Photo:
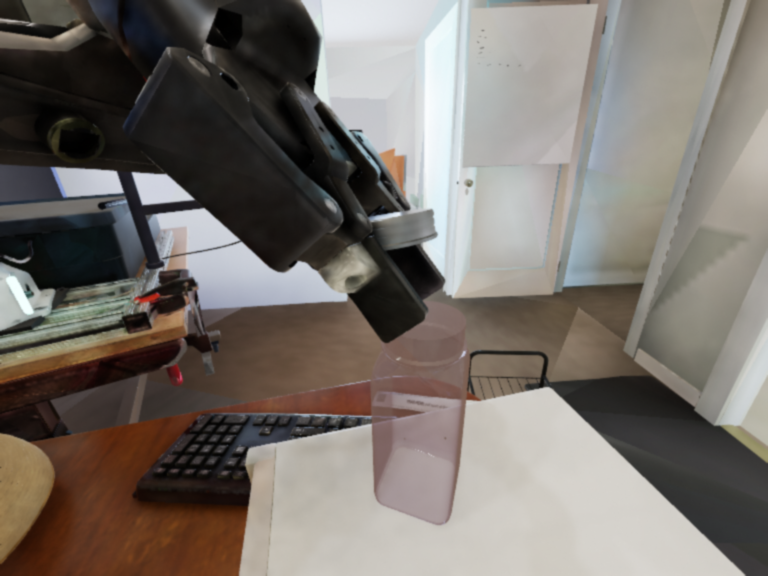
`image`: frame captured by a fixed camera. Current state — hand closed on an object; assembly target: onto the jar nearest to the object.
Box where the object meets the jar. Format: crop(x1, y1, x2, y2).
crop(210, 170, 460, 420)
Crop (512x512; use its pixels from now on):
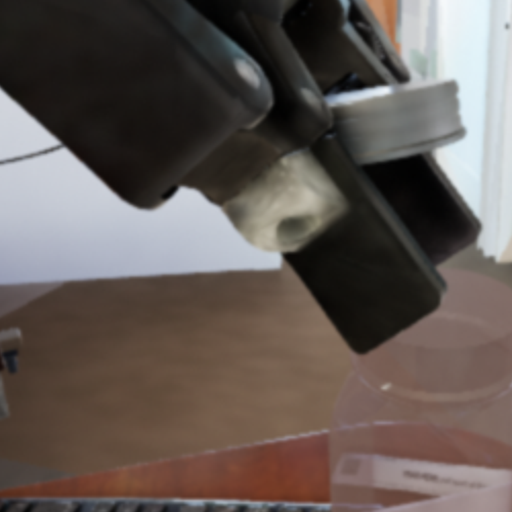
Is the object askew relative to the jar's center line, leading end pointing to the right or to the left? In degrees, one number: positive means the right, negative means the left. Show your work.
Leading end at (365, 149)
10 mm back along its center line: (358, 103)
If it were straight, that would be at (364, 103)
The difference has a component of 6.2 px to the left
At about 4.66 px/mm, that's 6.2 / 4.66 = 1.3 mm
Its tail end leans asin(1.3 / 10) = 7° that way, so its leading end points to the right
=> 7
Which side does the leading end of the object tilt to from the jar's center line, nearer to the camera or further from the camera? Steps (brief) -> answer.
If it were straight, the object would be seen about 75° from end-on
It's seen about 83° from end-on
Its tail end leans 83 - 75 = 8° further from the camera, so its leading end points nearer to the camera
=> nearer
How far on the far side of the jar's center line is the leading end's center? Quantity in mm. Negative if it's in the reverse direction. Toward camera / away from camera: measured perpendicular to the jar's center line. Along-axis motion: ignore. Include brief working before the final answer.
Leading end at (365, 149), jar at (438, 302)
Gap along the axis ≈ 32.8 mm
Pushed straight on, it lands at (369, 282)
Its miss has a component of 20.2 px further from the camera
Scale that way ≈ 2.02 px/mm
Offset = 20.2 / 2.02 = 10.0 mm
=> 10.0
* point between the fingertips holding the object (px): (438, 288)
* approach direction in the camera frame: [0.04, 0.92, 0.39]
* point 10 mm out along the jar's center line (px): (439, 262)
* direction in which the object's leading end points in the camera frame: [0.16, 0.95, 0.26]
